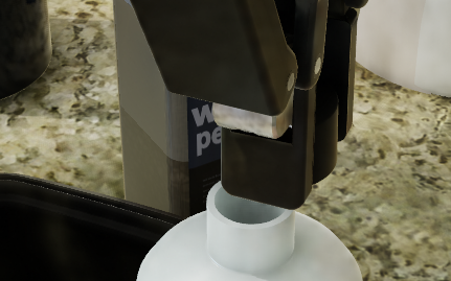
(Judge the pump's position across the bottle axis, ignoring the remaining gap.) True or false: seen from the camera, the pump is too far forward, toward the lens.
True
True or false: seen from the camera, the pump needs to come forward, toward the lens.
False
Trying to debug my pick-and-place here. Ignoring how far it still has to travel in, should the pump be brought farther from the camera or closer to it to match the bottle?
Farther
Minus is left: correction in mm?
-8 mm
